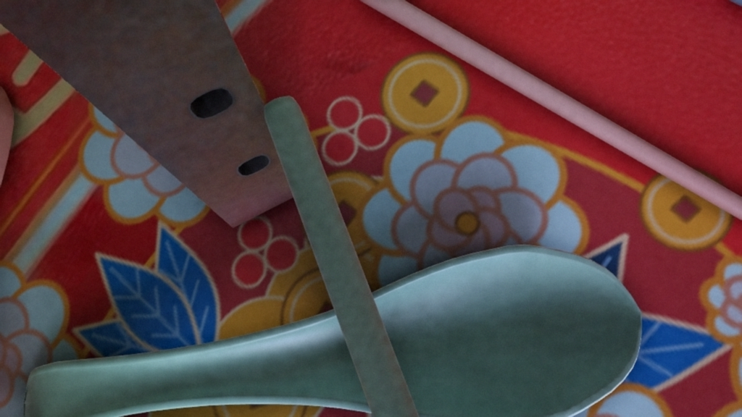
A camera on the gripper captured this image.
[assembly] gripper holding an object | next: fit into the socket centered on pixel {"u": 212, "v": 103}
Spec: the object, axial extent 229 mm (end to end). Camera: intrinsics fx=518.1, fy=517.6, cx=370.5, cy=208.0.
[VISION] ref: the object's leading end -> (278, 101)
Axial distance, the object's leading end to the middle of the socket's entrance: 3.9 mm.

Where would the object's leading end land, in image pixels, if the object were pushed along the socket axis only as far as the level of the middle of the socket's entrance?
(268, 83)
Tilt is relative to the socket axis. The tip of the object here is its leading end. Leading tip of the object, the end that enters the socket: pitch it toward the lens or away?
Away
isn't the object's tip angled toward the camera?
yes
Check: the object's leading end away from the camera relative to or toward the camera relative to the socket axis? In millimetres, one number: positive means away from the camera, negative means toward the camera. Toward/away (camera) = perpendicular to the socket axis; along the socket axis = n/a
1.6
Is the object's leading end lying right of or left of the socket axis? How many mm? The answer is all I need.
Right, 9.7 mm
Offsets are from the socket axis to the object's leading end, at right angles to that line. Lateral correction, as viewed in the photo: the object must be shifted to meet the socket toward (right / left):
Left
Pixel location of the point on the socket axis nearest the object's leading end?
(221, 122)
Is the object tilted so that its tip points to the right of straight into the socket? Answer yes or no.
yes
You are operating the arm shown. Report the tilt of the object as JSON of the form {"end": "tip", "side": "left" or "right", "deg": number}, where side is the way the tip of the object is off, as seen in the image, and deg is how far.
{"end": "tip", "side": "right", "deg": 7}
